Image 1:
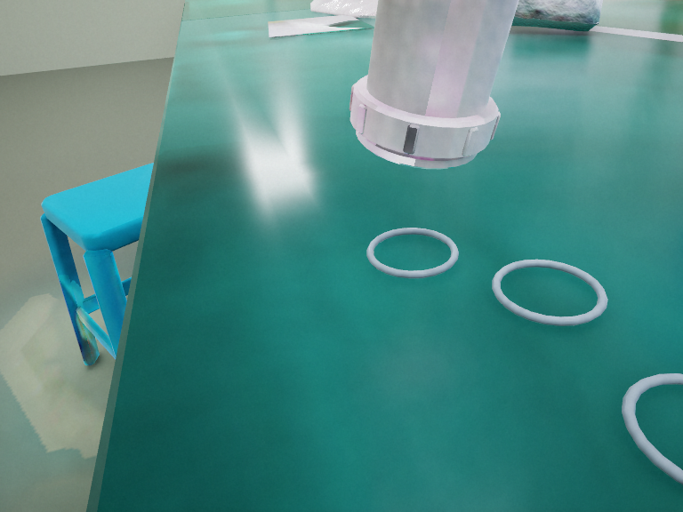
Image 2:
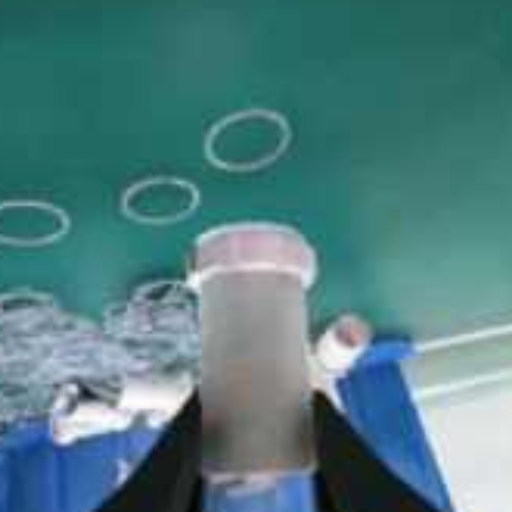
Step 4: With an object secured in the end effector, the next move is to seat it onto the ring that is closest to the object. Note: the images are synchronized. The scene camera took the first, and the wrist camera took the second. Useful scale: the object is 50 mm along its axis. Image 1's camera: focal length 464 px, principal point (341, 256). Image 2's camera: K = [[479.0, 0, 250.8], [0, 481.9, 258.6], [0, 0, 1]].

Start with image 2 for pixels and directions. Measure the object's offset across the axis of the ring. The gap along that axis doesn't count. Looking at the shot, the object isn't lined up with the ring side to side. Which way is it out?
Left
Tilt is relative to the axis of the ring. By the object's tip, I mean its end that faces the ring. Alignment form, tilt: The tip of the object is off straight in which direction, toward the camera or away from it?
The tip is off straight by 6° toward the camera.
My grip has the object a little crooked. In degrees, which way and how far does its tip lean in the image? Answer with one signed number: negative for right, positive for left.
-11°
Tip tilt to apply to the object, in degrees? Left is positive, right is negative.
+11°
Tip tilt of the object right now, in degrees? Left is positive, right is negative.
-11°
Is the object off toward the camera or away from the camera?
toward the camera
